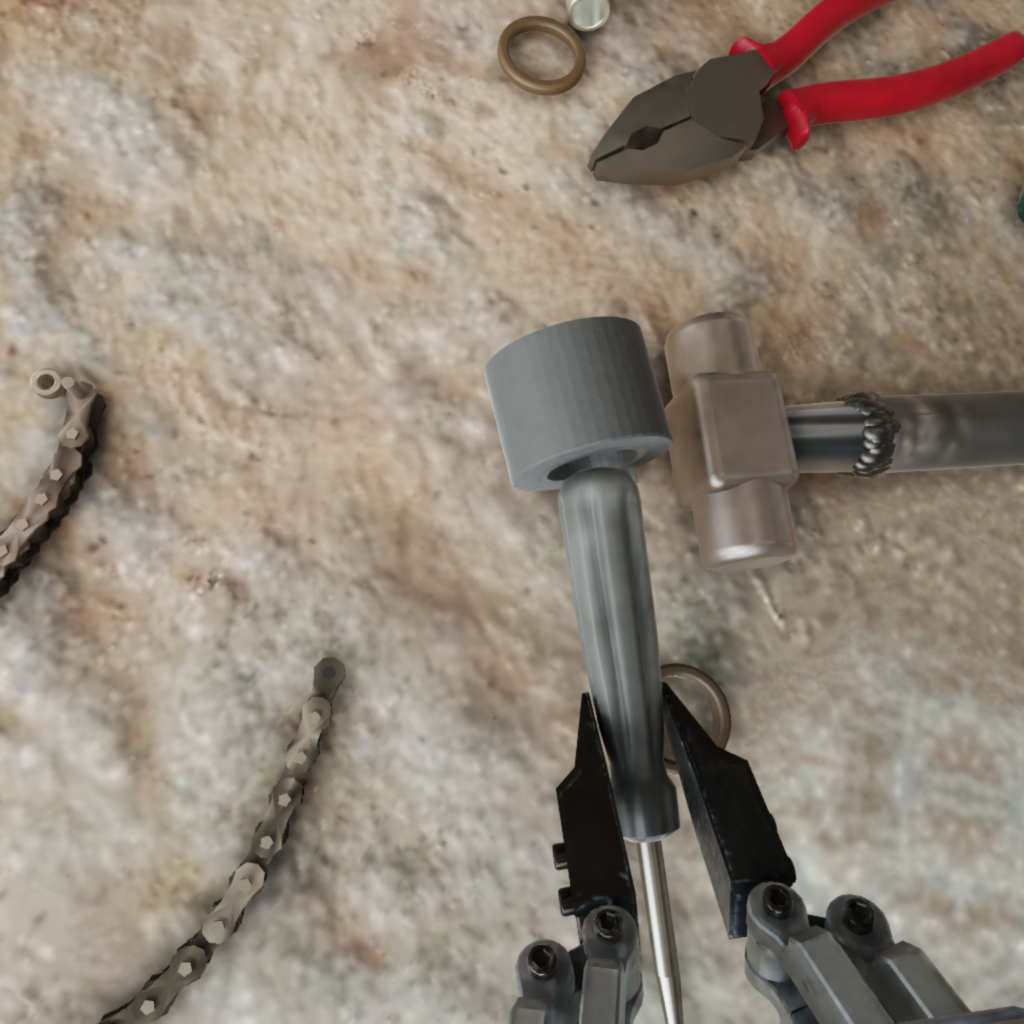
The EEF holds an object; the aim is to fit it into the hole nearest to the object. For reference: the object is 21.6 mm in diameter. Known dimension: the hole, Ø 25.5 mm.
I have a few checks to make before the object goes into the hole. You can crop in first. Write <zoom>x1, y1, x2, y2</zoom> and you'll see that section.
<zoom>440, 400, 870, 830</zoom>
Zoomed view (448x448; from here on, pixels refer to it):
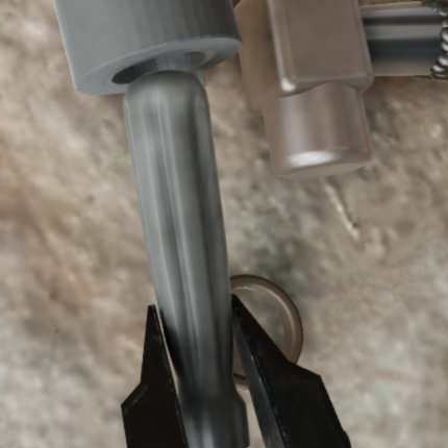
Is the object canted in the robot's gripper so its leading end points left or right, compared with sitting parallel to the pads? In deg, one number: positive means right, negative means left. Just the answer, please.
+2
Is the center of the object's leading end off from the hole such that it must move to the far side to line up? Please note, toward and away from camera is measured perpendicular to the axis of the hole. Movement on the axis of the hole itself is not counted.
Yes
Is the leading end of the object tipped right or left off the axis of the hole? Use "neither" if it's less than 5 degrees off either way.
Right
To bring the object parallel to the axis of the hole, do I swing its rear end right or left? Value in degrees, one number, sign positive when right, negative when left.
+6
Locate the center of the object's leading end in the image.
(160, 74)
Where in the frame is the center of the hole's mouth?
(158, 68)
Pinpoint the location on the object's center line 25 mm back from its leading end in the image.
(175, 171)
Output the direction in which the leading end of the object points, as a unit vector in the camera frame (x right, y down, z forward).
[-0.12, -0.98, 0.18]
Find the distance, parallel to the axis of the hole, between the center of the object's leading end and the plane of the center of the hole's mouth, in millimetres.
2.7 mm
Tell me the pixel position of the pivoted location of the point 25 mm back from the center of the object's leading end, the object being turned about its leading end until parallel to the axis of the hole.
(186, 169)
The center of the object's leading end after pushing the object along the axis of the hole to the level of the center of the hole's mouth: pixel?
(158, 64)
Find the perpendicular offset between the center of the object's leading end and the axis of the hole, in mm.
4.7
